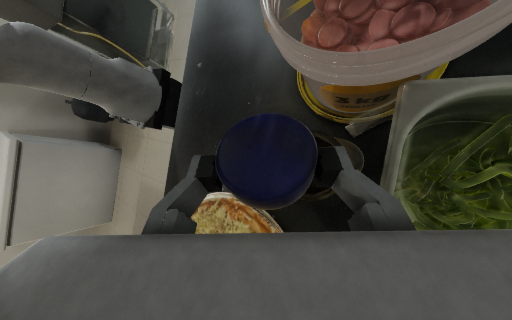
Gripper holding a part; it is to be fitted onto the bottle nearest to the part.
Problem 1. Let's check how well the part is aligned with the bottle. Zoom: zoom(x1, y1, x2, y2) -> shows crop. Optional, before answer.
zoom(170, 50, 380, 260)
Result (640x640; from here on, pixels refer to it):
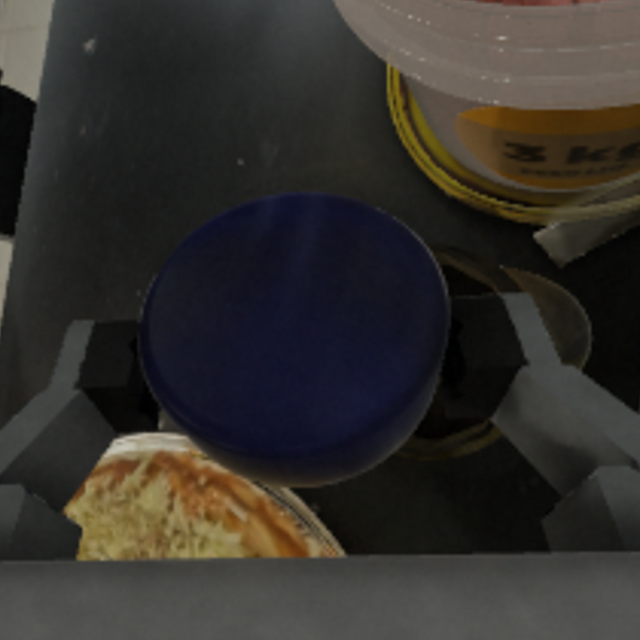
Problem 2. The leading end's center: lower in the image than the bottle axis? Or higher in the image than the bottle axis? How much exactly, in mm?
lower, 1 mm
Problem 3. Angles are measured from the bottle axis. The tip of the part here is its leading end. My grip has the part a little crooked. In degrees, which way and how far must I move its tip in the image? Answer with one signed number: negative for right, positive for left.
-13°
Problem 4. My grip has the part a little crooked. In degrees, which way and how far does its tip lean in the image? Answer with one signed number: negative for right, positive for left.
13°
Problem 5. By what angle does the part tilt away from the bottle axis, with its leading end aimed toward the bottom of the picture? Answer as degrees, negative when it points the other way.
27
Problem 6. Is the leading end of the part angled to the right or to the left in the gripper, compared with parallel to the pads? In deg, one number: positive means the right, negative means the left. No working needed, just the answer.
4
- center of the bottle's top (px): [407, 349]
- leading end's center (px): [297, 352]
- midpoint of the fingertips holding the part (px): [291, 322]
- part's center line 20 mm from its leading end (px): [283, 299]
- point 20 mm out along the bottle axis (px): [389, 347]
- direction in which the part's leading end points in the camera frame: [0.18, 0.50, 0.85]
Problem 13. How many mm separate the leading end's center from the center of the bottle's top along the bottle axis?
Hard to tell from nearly end-on: about 13 to 26 mm. A side view would settle it.
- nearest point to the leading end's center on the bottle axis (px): [385, 346]
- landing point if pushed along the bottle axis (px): [332, 353]
